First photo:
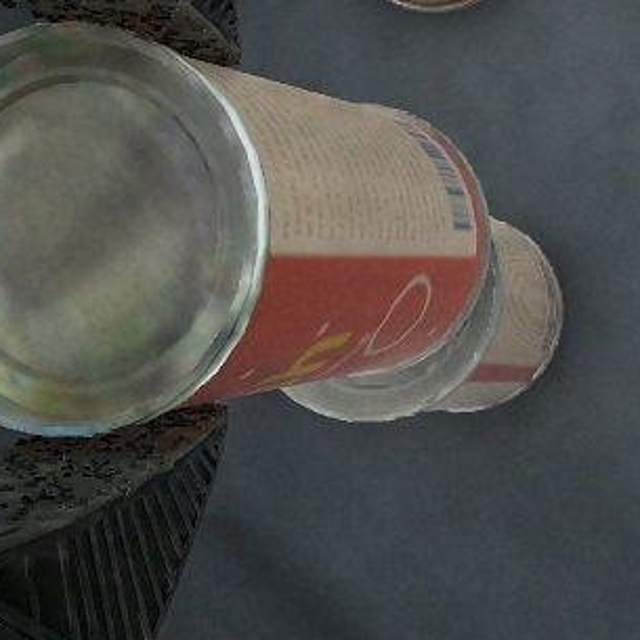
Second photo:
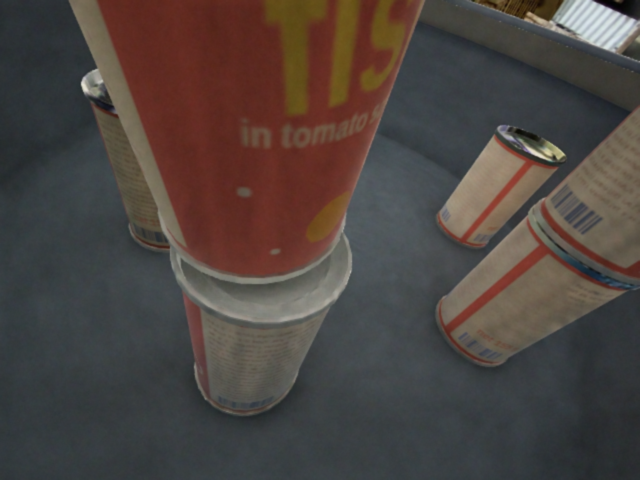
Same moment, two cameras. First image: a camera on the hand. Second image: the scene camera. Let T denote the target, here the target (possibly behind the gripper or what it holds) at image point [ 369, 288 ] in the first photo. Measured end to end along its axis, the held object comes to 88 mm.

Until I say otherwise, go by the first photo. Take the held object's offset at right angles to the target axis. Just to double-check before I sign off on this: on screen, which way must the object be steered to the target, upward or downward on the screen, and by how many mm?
Downward, 8.3 mm

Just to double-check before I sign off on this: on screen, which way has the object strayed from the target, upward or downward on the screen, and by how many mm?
Upward, 8.3 mm

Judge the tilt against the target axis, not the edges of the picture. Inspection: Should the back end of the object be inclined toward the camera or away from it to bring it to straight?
The back end should be inclined 5.7° toward the camera.

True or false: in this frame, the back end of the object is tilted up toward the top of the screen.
False
